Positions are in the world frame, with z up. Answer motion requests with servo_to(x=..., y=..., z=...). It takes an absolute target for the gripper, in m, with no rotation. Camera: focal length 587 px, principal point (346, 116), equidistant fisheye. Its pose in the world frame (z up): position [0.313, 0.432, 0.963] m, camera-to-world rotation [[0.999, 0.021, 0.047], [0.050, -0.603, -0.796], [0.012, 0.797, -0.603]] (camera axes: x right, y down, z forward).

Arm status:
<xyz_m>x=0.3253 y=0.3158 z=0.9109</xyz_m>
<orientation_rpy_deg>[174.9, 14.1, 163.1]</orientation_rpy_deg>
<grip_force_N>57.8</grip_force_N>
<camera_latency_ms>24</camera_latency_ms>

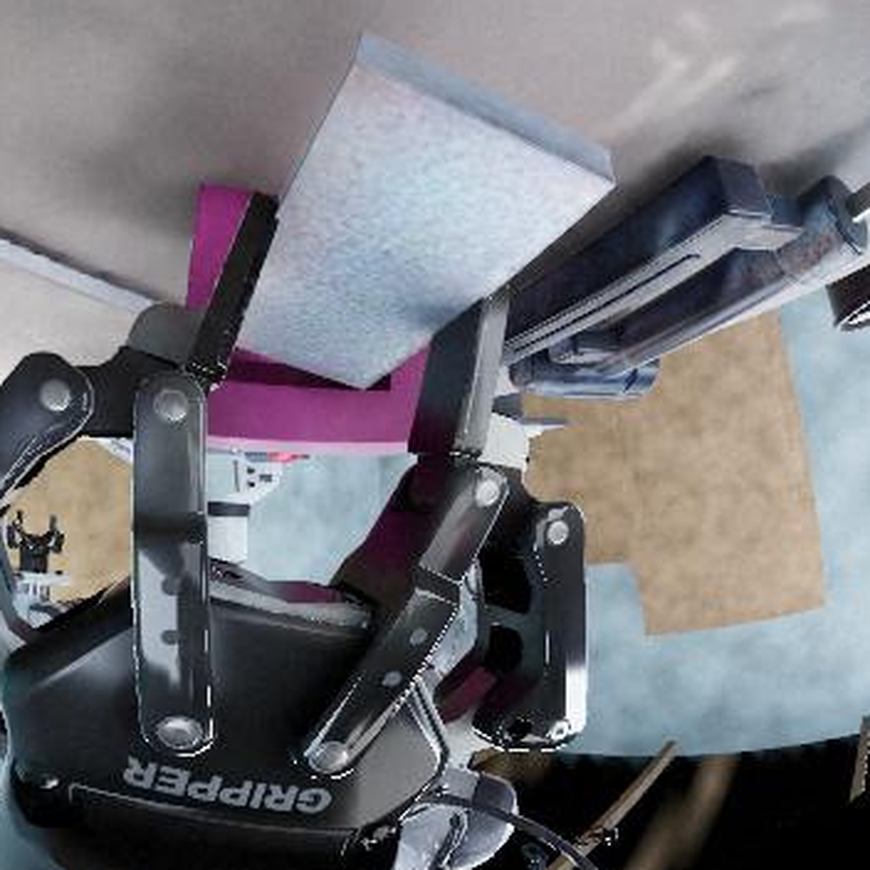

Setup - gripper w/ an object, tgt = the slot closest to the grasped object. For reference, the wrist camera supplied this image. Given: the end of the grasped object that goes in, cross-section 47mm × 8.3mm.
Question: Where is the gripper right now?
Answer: x=0.3253 y=0.3158 z=0.9109
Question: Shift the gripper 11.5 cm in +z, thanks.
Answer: servo_to(x=0.3253, y=0.3158, z=1.0259)
